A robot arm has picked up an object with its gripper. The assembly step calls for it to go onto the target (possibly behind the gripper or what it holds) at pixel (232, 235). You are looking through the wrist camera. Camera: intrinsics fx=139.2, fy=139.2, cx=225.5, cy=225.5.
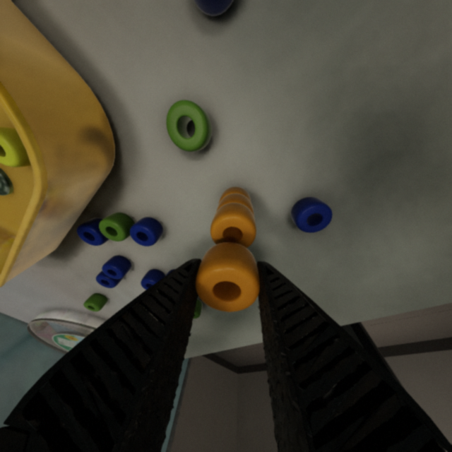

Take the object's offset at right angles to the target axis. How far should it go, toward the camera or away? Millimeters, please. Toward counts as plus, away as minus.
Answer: +8.2 mm

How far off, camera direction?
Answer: 8.2 mm too far from the camera.

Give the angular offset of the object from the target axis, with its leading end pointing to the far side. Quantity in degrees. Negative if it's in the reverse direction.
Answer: 7

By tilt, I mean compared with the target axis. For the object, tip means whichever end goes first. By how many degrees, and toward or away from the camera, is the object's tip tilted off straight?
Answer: 7 degrees, away from the camera.

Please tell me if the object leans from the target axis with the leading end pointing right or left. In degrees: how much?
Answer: left, 1°
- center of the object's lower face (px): (229, 262)
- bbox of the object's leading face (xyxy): [204, 240, 254, 280]
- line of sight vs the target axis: 35°
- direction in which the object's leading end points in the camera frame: [0.07, -0.41, 0.91]
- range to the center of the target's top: 8.1 cm
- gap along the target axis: 0.0129 m
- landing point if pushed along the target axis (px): (230, 246)
